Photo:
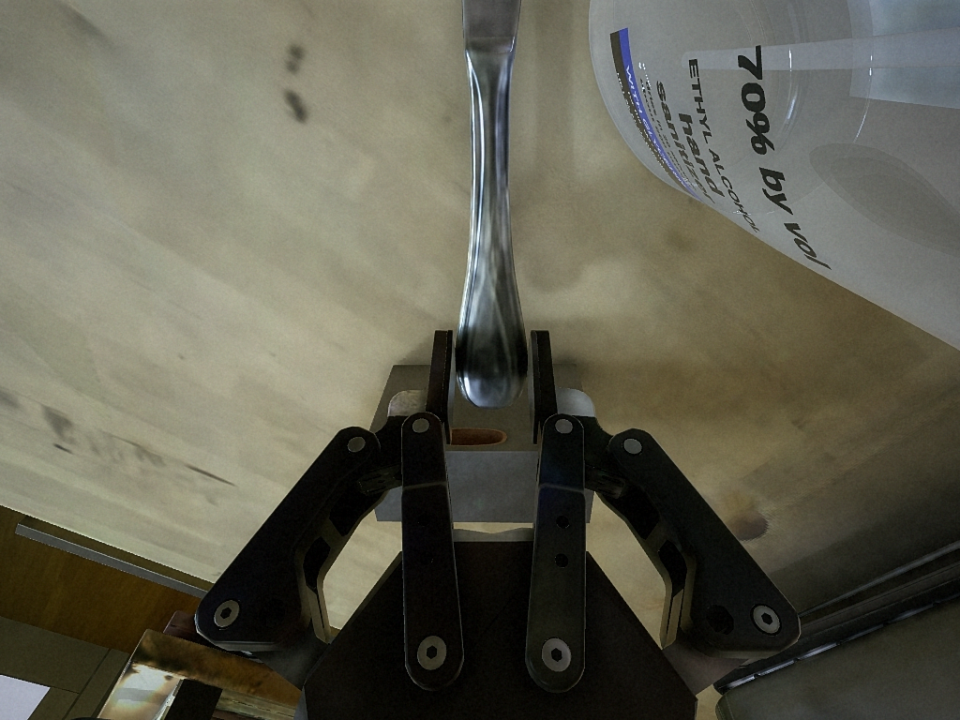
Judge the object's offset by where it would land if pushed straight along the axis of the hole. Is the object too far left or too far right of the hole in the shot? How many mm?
Right, 11.0 mm
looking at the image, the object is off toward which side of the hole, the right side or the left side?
the right side
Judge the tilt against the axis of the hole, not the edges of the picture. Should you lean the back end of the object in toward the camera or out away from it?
toward
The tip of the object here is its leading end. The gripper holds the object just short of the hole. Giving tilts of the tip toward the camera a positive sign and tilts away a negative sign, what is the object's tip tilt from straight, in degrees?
+7°
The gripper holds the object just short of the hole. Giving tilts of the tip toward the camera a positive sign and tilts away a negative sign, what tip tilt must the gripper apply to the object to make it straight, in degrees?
-7°
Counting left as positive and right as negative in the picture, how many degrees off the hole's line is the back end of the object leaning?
-2°
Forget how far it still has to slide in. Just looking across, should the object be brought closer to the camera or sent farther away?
farther away
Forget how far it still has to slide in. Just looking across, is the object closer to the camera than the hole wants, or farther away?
closer
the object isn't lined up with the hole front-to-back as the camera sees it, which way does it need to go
back, away from the camera
